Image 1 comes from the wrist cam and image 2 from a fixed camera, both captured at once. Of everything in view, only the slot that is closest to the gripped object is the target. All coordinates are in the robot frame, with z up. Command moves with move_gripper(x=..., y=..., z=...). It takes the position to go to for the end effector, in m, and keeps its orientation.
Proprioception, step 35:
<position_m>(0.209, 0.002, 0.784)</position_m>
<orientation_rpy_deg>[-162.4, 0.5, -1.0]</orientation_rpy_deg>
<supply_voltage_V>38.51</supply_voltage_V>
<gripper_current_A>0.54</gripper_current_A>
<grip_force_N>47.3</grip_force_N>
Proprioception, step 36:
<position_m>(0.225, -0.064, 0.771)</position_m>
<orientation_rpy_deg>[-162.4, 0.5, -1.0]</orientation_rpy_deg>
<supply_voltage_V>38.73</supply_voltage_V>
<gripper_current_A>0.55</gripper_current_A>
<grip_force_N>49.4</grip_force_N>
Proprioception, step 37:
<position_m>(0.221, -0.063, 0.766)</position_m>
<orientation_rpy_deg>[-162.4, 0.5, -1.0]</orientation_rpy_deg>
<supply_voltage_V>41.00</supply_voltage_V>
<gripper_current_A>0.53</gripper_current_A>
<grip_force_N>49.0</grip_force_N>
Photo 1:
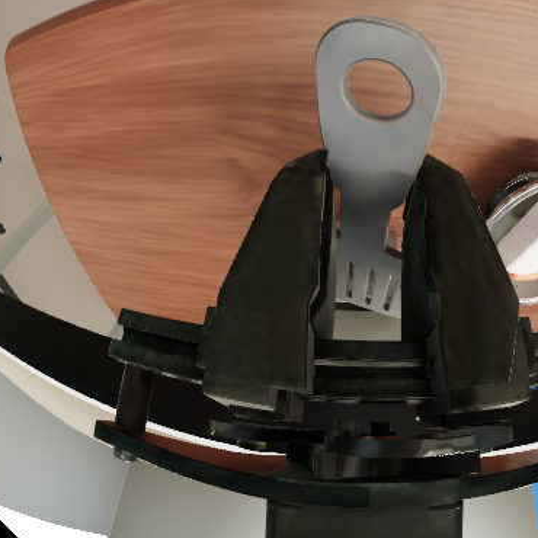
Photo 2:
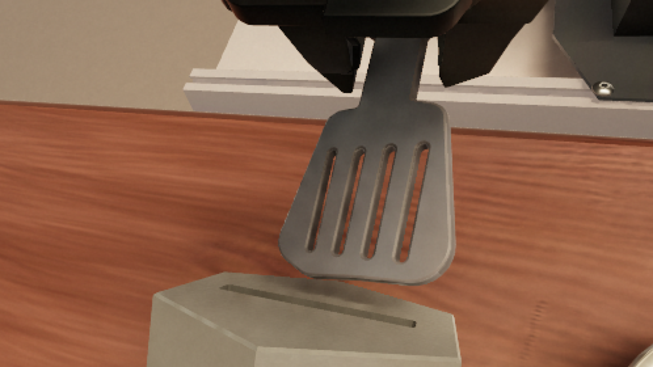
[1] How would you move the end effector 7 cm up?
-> move_gripper(x=0.221, y=-0.063, z=0.836)
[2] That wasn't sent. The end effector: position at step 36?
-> (0.225, -0.064, 0.771)
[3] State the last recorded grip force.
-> 49.0 N
